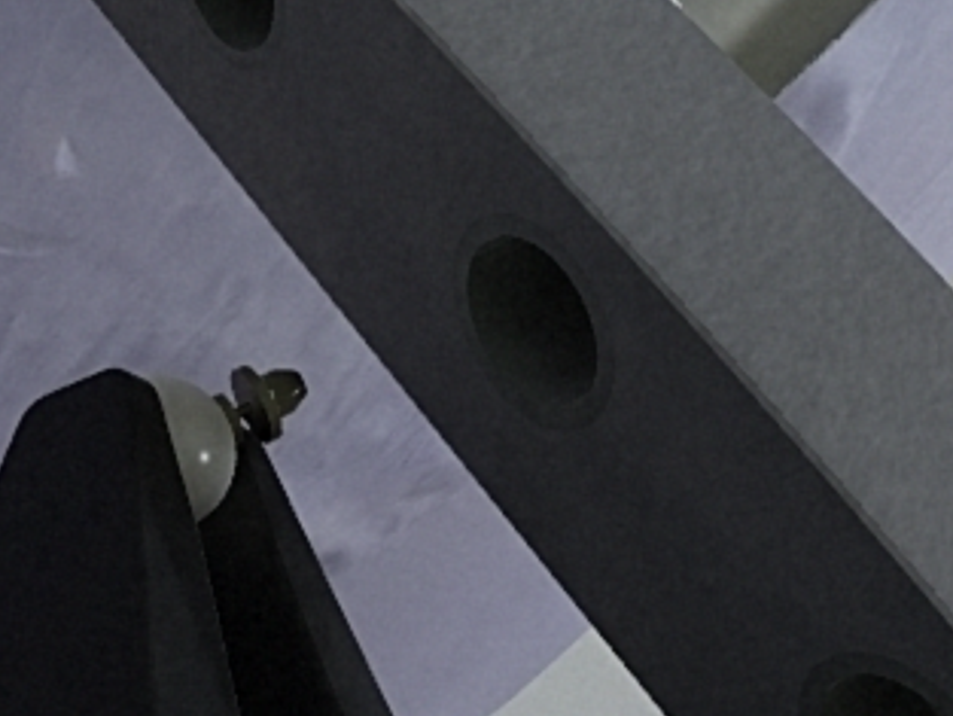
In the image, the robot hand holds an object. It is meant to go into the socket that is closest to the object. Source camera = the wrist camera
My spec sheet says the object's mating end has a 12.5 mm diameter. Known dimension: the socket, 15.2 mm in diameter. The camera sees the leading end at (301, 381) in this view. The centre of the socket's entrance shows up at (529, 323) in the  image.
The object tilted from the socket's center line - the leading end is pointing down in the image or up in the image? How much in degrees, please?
0°
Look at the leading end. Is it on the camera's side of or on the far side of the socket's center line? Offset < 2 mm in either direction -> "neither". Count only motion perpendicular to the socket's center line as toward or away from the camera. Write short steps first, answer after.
Leading end at (301, 381), socket at (529, 323)
Gap along the axis ≈ 13.3 mm
Pushed straight in, it lands at (422, 323)
Its miss has a component of 95.3 px away from the camera
Scale that way ≈ 6.63 px/mm
Offset = 95.3 / 6.63 = 14.4 mm
Final answer: Far side
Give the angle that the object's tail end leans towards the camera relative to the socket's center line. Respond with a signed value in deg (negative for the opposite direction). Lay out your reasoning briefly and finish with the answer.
If it were straight, the object would be seen about 63° from end-on
It's seen about 71° from end-on
Its tail end leans 71 - 63 = 8° away from the camera, so its leading end points towards the camera
Final answer: -8
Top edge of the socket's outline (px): (487, 239)
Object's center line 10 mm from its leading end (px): (198, 432)
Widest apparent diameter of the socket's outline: 188 px
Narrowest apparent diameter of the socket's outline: 109 px
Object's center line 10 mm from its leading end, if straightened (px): (202, 429)
